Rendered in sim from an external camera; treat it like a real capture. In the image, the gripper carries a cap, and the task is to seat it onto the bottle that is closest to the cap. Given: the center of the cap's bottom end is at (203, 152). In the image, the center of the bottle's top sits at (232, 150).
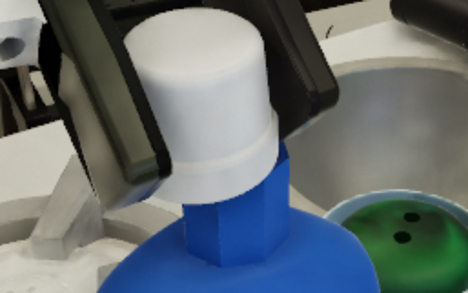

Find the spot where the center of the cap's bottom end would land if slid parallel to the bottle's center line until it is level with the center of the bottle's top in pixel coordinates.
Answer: (204, 168)
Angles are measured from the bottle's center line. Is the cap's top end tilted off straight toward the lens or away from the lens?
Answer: Toward the lens, 6 degrees.
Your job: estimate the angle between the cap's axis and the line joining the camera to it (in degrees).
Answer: 49°
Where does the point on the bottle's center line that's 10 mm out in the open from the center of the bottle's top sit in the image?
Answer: (231, 103)
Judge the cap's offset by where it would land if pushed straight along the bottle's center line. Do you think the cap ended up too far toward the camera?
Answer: Yes
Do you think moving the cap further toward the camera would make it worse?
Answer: Yes
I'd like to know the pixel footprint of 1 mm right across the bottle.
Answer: 5.7
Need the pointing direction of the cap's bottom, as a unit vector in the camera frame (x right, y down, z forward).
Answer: [-0.08, 0.81, 0.58]
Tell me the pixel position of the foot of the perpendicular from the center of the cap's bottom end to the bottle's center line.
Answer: (232, 135)
